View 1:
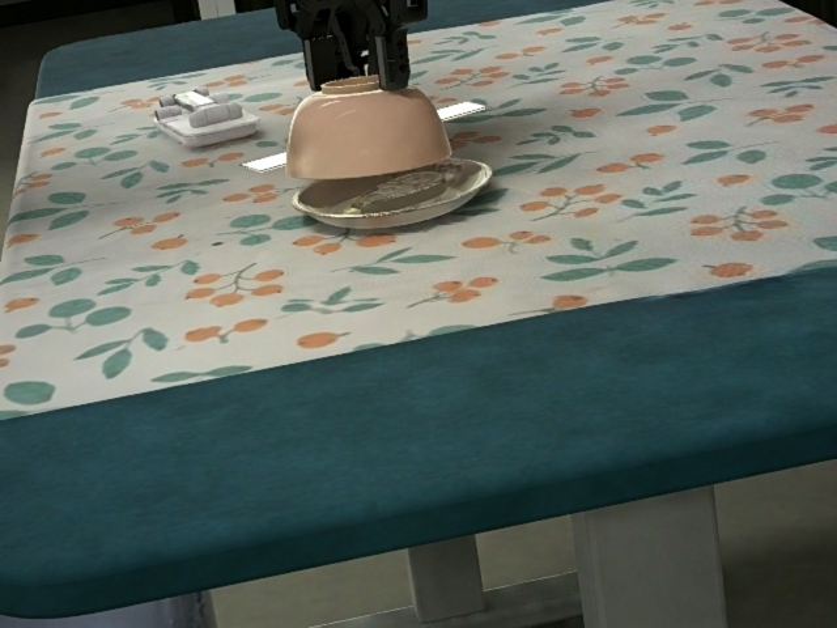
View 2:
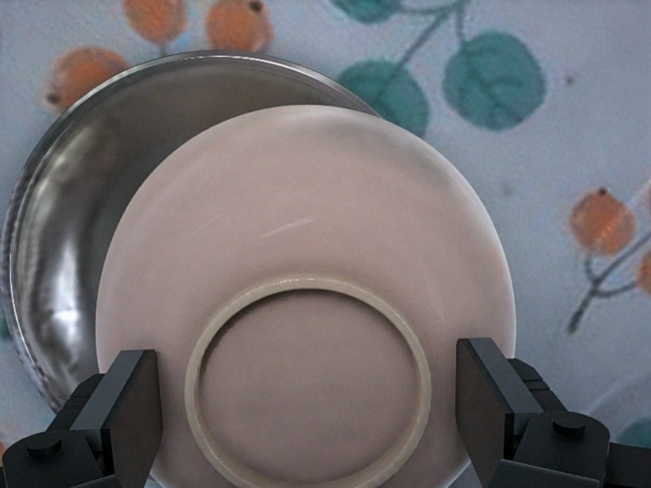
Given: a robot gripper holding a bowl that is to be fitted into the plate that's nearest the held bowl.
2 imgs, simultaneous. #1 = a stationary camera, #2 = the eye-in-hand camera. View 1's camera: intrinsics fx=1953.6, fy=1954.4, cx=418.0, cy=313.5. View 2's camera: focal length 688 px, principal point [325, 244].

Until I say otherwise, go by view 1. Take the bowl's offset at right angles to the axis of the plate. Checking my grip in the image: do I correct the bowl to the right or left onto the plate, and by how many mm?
Right, 14 mm
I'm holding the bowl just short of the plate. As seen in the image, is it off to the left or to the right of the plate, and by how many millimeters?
To the left, 14 mm
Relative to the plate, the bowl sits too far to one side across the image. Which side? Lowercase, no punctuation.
left
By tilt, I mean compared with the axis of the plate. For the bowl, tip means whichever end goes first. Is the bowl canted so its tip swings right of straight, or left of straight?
Left
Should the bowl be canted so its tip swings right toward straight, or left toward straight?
Right
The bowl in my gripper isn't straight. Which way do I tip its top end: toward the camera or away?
Toward the camera.
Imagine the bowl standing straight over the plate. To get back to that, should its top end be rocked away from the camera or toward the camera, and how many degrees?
Toward the camera, 5.7 degrees.
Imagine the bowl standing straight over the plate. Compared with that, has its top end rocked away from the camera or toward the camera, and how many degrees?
Away from the camera, 5.7 degrees.
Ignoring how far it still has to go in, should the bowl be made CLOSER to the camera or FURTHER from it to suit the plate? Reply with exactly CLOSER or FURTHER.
CLOSER
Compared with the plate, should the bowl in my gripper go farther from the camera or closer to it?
It should go closer to the camera.
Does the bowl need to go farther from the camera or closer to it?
Closer to the camera, by 24 mm.
